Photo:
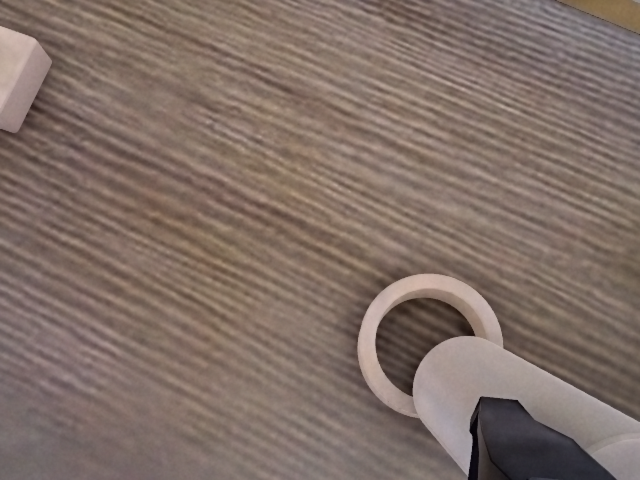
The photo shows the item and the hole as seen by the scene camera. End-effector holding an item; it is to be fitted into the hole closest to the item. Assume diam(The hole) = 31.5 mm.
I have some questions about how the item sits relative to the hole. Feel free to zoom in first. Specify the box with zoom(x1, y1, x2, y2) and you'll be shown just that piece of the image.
zoom(320, 190, 610, 480)
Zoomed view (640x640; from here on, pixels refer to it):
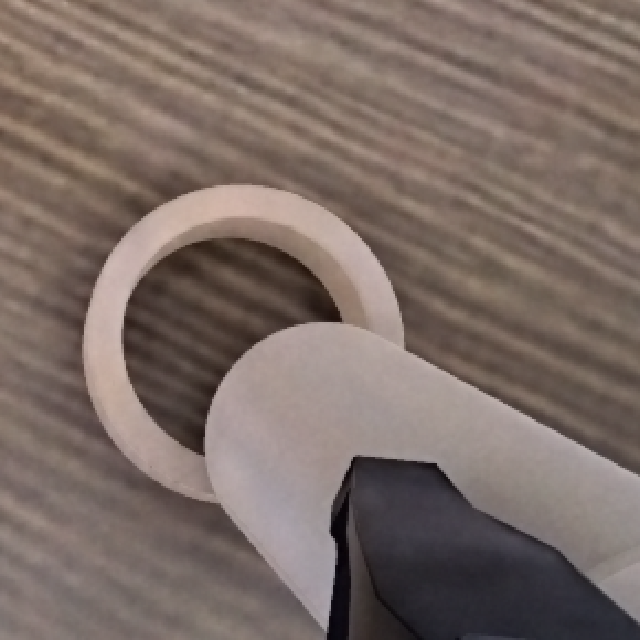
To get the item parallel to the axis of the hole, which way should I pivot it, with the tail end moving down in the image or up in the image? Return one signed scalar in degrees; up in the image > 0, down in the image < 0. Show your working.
Leading end at [320, 439]
10 mm back along its center line: [346, 460]
If it were straight, that would be at [335, 434]
The difference has a component of 25.3 px down in the image
At about 8.75 px/mm, that's 25.3 / 8.75 = 2.9 mm
Its tail end leans asin(2.9 / 10) = 17° that way, so its leading end points up in the image
So: 17
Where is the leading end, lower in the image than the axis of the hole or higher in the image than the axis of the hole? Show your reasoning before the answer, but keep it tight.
Leading end at [320, 439], hole at [245, 338]
Gap along the axis ≈ 5.8 mm
Pushed straight in, it lands at [312, 442]
Its miss has a component of 104.1 px down in the image
Scale that way ≈ 7.97 px/mm
Offset = 104.1 / 7.97 = 13.1 mm
So: Lower
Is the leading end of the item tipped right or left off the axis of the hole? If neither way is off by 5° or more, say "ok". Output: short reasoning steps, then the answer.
Leading end at [320, 439]
10 mm back along its center line: [346, 460]
If it were straight, that would be at [335, 434]
The difference has a component of 10.2 px right
At about 8.61 px/mm, that's 10.2 / 8.61 = 1.2 mm
Its tail end leans asin(1.2 / 10) = 7° that way, so its leading end points left
So: Left
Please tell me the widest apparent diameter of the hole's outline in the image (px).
254 px
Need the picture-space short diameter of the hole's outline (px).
242 px
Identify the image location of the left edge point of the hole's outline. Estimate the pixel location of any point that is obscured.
[120, 339]
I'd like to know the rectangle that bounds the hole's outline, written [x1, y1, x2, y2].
[121, 218, 370, 464]
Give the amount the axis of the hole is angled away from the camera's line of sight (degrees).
10°
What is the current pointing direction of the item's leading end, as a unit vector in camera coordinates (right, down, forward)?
[-0.10, -0.04, 0.99]
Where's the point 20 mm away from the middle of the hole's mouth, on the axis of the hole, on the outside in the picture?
[267, 318]
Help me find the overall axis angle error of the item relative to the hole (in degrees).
18°
